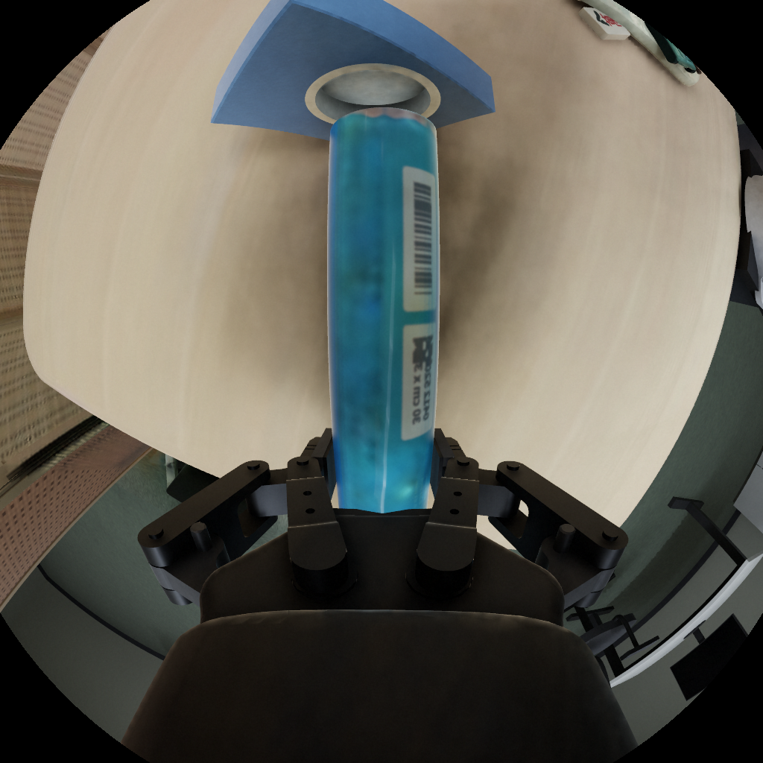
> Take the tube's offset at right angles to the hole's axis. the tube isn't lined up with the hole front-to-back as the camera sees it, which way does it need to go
forward, toward the camera
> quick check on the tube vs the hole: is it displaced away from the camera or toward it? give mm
away from the camera, 5.6 mm
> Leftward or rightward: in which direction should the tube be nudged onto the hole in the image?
Leftward
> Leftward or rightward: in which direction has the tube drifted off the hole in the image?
Rightward
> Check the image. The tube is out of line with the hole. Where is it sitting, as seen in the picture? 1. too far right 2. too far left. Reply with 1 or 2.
1
